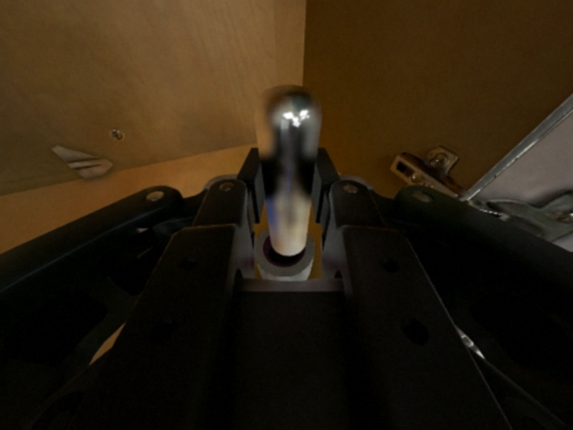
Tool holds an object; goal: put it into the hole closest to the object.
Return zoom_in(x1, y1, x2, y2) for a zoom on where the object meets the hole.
zoom_in(220, 90, 410, 280)
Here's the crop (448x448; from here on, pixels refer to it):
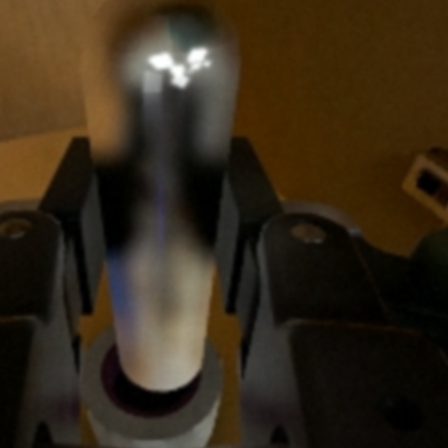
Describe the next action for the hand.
Tilt the object's back end 3.7° nearer to the camera, pivoting on its lower end. Shift the object 4 mm to the left and 4 mm further from the camera. Then guide it straight in.
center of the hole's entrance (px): (150, 370)
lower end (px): (160, 357)
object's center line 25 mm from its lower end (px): (160, 304)
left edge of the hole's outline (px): (107, 371)
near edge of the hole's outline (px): (151, 411)
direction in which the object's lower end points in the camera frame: [0.01, 0.69, 0.73]
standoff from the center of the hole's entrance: 16 mm
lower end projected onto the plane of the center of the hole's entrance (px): (161, 380)
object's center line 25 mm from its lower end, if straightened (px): (160, 308)
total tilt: 3.7°
